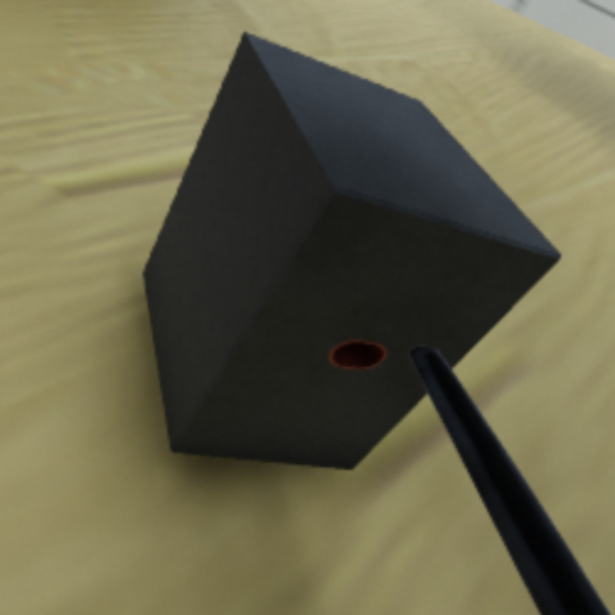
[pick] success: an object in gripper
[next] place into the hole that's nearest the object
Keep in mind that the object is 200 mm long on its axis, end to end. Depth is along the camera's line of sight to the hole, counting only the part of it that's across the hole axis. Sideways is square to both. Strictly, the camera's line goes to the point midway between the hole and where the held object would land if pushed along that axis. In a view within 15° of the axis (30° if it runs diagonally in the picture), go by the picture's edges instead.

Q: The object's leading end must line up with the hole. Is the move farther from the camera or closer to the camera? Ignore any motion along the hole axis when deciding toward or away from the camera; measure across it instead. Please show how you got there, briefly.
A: Leading end at (421, 348), hole at (358, 355)
Gap along the axis ≈ 5.7 mm
Pushed straight in, it lands at (403, 316)
Its miss has a component of 16.3 px closer to the camera
Scale that way ≈ 4.83 px/mm
Offset = 16.3 / 4.83 = 3.4 mm
So: farther

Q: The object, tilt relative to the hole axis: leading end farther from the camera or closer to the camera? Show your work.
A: If it were straight, the object would be seen about 55° from end-on
It's seen about 51° from end-on
Its back end leans 55 - 51 = 4° closer to the camera, so its leading end points farther from the camera
So: farther
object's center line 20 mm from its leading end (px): (503, 493)
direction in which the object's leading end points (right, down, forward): [-0.12, -0.70, 0.71]
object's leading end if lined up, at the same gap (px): (373, 388)
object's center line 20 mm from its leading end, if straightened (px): (506, 498)
